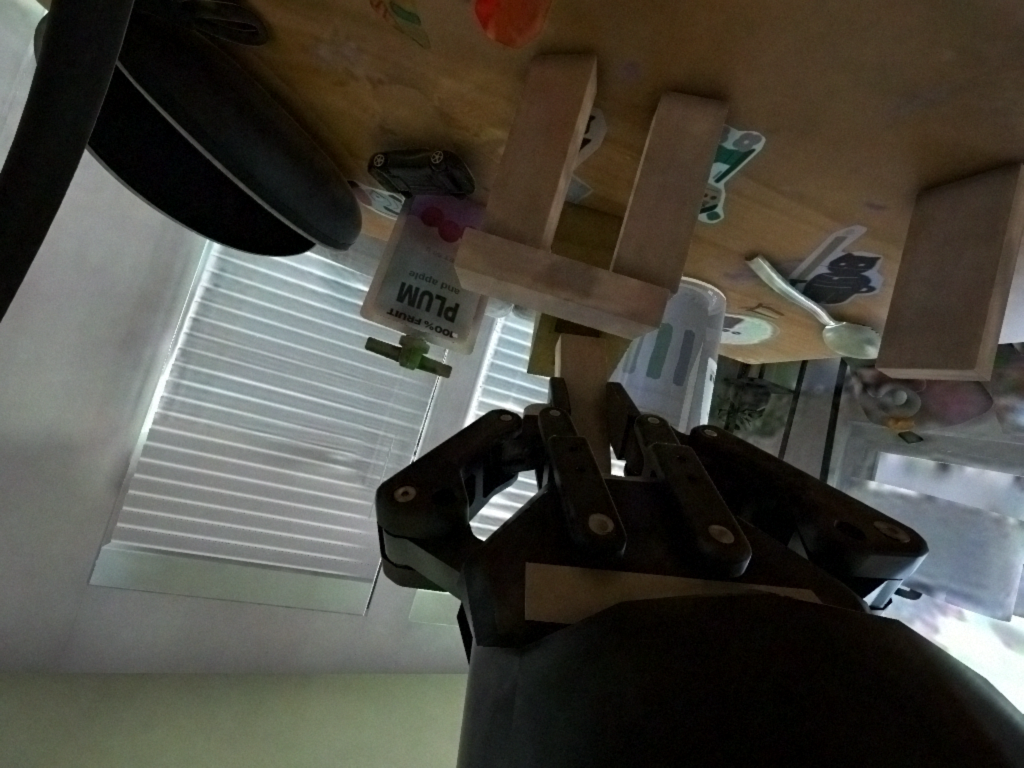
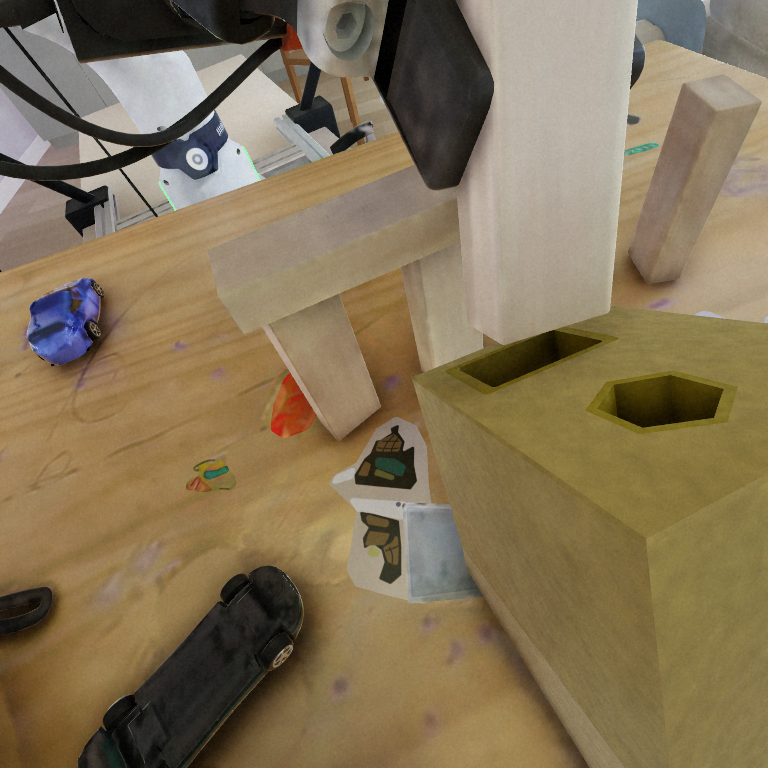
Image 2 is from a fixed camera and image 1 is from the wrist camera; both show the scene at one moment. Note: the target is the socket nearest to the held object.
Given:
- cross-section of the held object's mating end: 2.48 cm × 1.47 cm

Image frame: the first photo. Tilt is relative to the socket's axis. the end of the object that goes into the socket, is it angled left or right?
left
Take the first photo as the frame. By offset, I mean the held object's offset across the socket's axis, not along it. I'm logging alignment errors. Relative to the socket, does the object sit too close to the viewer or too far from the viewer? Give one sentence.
It sits too far from the viewer.
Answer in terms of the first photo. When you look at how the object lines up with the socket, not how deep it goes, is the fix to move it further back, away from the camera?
No
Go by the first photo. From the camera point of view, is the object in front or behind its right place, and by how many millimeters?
Behind, 4.4 mm
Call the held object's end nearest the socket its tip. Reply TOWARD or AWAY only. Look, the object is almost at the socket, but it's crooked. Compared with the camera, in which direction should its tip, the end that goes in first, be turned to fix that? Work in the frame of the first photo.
AWAY
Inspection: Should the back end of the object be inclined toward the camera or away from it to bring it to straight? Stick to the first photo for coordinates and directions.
The back end should be inclined 11° toward the camera.
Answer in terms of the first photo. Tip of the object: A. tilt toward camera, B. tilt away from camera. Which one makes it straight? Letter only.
B
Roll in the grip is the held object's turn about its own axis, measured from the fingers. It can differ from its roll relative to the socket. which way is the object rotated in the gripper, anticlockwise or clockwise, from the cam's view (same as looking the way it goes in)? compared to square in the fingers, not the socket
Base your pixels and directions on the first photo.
clockwise
